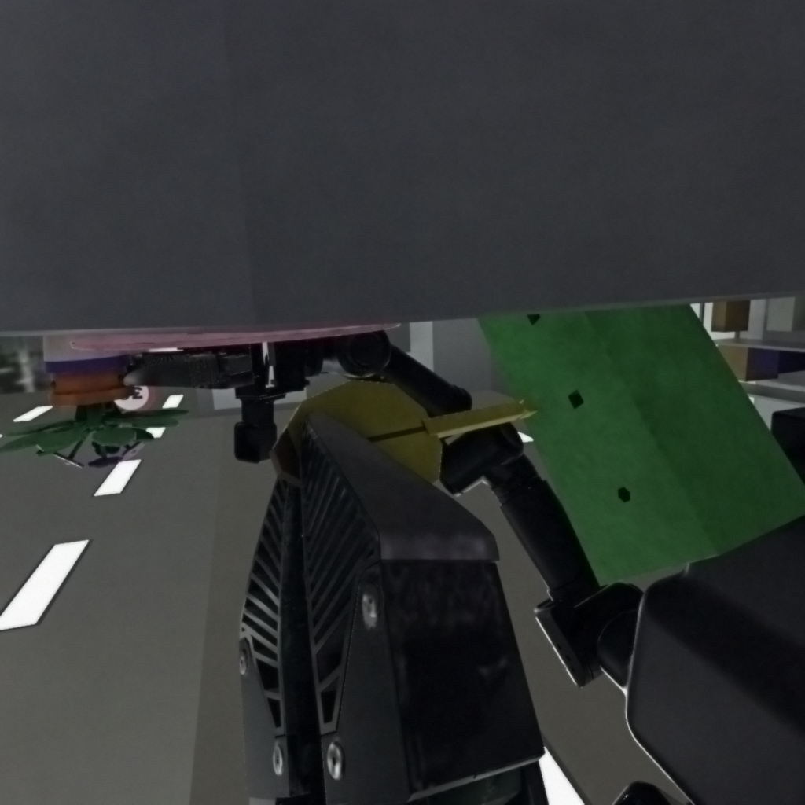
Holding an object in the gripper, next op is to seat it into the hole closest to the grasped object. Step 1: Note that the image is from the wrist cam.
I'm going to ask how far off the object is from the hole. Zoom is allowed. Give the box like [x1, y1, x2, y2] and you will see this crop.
[440, 330, 620, 510]
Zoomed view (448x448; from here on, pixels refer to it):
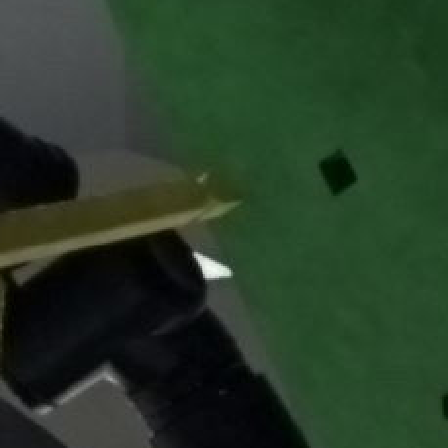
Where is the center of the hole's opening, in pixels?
(337, 172)
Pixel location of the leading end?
(223, 193)
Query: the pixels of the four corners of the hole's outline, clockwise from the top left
(316, 164), (340, 146), (358, 180), (333, 197)
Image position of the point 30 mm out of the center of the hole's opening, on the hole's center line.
(182, 202)
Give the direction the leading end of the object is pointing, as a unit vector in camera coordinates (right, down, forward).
[0.74, -0.12, 0.67]
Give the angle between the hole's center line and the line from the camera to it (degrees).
44°
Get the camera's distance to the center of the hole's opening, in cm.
20.7 cm
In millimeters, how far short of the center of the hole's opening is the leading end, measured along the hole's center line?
22.3 mm
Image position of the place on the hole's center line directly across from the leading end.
(224, 194)
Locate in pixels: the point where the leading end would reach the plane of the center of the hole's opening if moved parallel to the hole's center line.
(336, 171)
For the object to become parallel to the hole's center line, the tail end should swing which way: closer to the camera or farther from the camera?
farther
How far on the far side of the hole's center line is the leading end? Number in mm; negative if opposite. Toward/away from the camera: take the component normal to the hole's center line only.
0.1
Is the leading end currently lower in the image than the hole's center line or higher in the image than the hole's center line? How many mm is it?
higher, 0.2 mm
